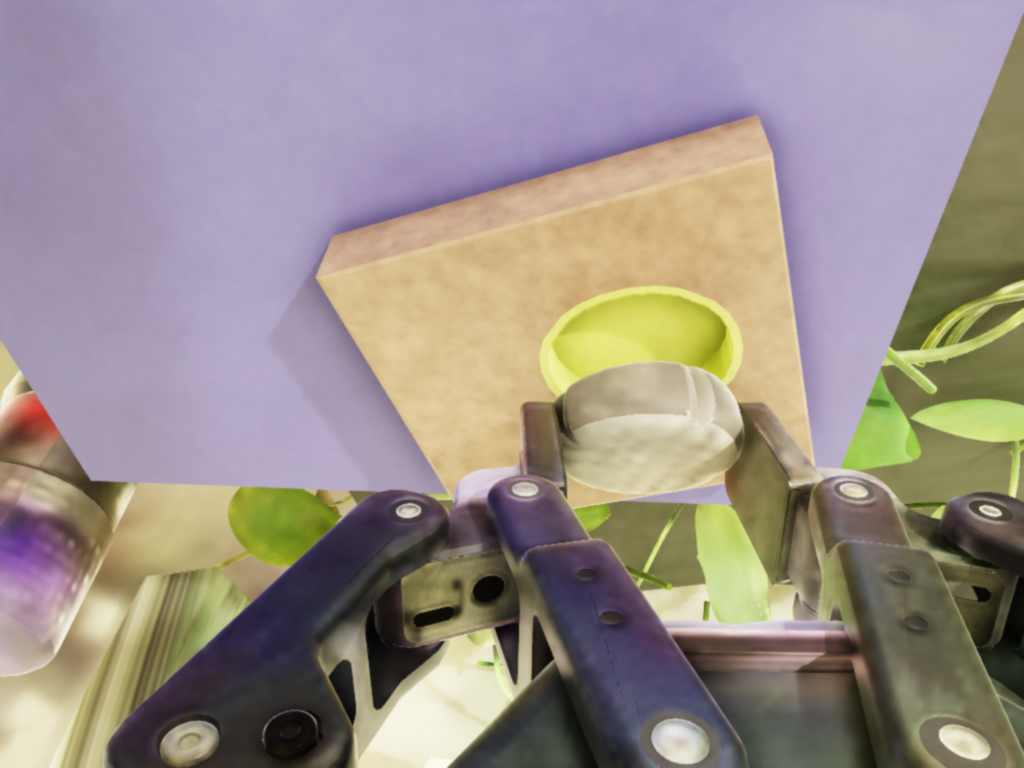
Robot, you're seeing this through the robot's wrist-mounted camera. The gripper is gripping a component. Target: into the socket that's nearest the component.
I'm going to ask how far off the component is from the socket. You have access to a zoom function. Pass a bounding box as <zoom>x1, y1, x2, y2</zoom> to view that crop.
<zoom>430, 230, 780, 580</zoom>
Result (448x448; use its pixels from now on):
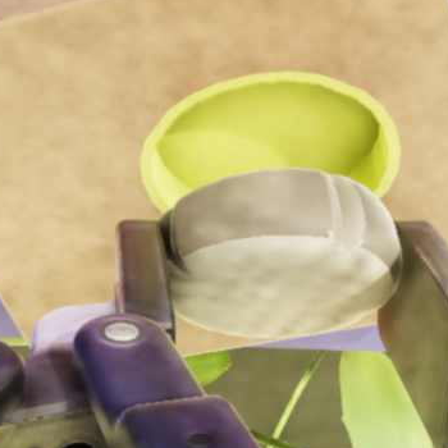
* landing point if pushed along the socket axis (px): (263, 166)
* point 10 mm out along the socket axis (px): (271, 203)
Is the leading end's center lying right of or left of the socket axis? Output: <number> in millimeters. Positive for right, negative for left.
-1.0
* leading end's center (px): (267, 219)
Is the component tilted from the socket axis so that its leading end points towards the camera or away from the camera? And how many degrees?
12 degrees towards
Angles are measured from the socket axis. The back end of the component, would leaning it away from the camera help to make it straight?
No
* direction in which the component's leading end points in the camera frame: [0.00, -0.82, 0.58]
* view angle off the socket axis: 41 degrees
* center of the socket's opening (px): (268, 165)
